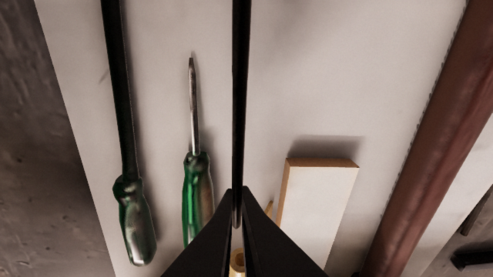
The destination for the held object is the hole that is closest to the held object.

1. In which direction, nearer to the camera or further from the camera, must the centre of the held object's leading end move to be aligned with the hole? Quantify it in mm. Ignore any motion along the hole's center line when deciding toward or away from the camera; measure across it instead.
Nearer, 6.8 mm

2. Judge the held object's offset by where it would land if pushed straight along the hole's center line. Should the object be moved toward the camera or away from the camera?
toward the camera

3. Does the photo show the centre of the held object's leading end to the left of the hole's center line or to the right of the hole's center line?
Left

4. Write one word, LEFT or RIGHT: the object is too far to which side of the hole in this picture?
LEFT

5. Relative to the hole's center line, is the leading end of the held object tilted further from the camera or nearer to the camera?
Further
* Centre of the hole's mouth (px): (241, 259)
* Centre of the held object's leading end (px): (236, 228)
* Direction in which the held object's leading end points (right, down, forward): [-0.04, 0.87, 0.48]
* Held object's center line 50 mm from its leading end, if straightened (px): (237, 165)
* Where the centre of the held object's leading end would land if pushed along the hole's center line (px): (235, 250)
